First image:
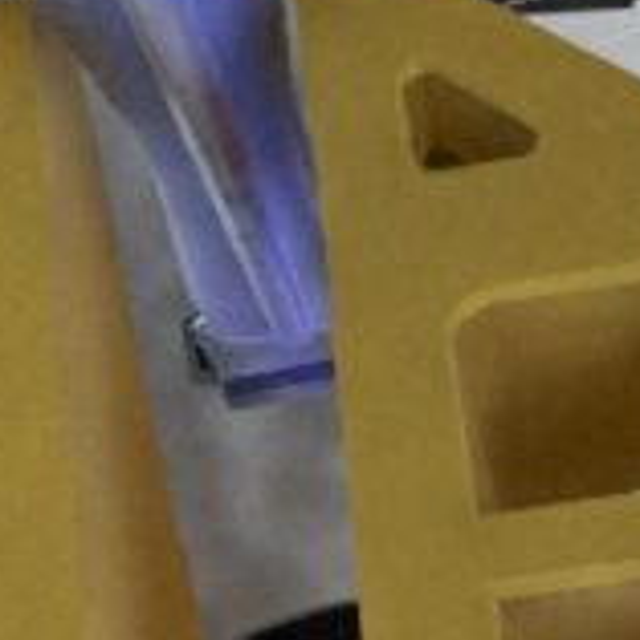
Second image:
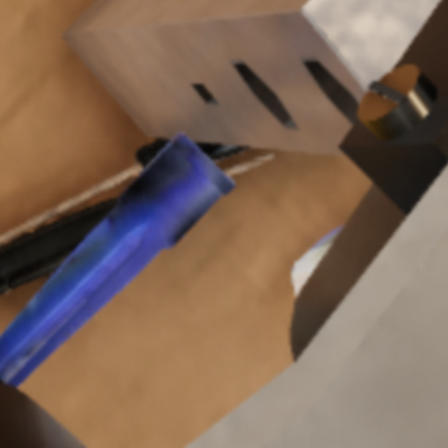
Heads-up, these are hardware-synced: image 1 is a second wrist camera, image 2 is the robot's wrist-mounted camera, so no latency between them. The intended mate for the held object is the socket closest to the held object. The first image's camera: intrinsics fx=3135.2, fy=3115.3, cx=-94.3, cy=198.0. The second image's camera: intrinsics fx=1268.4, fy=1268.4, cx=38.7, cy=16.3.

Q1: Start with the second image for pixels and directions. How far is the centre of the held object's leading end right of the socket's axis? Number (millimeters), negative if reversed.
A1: +0.3
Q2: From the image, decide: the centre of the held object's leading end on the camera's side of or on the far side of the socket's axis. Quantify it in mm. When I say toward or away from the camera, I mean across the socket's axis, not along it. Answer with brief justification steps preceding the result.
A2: Leading end at (208, 157), socket at (265, 95)
Gap along the axis ≈ 13.9 mm
Pushed straight in, it lands at (270, 93)
Its miss has a component of 4.6 px towards the camera
Scale that way ≈ 2.33 px/mm
Offset = 4.6 / 2.33 = 2.0 mm
=> camera's side, 2.0 mm
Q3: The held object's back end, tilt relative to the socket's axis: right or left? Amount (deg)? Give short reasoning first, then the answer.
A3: Leading end at (208, 157)
30 mm back along its center line: (67, 303)
If it were straight, that would be at (67, 305)
The difference has a component of 1.9 px left
At about 7.05 px/mm, that's 1.9 / 7.05 = 0.3 mm
Its back end leans asin(0.3 / 30) = 1° that way, so its leading end points right
=> left, 1°
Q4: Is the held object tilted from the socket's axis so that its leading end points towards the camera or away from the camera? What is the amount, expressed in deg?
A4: towards, 17°
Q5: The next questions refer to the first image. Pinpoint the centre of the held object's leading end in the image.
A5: (318, 371)
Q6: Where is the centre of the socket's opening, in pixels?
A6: (297, 338)
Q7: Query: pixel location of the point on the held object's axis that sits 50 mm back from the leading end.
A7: (209, 112)
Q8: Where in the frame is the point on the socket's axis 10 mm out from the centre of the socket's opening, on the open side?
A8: (303, 340)
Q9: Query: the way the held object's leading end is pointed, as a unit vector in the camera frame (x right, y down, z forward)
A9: [0.22, 0.29, 0.93]
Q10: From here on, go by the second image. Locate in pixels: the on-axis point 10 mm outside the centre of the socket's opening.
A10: (222, 140)
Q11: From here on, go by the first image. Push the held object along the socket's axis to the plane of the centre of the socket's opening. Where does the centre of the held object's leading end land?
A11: (308, 367)
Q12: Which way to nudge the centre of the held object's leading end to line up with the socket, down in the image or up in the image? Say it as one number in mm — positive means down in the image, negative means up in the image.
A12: -1.9
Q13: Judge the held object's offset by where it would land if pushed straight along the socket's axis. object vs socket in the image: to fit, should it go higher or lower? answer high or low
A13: high
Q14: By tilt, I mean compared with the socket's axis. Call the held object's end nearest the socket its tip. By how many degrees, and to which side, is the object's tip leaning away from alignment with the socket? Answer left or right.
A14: 8 degrees, right
